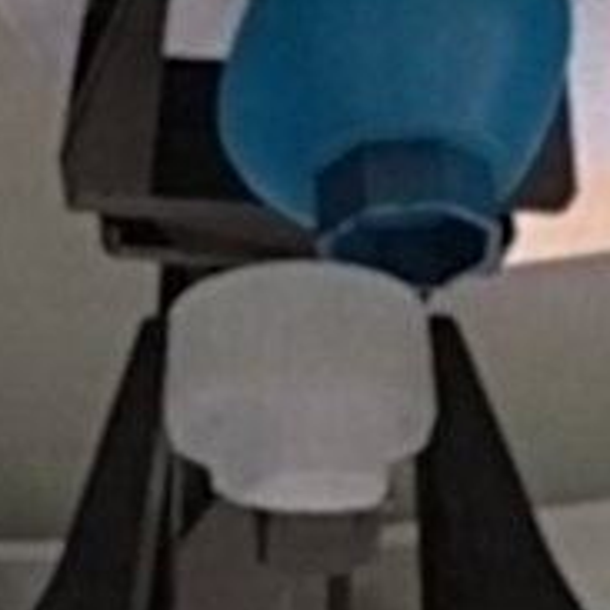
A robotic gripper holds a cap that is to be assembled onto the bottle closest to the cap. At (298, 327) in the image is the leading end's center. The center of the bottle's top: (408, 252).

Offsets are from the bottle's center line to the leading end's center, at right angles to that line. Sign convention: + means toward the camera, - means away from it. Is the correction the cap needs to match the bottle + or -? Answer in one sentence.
The correction is -.
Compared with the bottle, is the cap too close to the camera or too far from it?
Too close
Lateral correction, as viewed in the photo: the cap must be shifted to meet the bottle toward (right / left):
Right
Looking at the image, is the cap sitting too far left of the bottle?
Yes
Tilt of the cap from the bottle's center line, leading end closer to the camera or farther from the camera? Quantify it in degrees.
farther, 1°
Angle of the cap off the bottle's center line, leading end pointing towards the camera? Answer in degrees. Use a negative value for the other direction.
-1
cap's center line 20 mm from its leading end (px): (300, 483)
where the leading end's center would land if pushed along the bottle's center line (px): (296, 229)
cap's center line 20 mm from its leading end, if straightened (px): (301, 484)
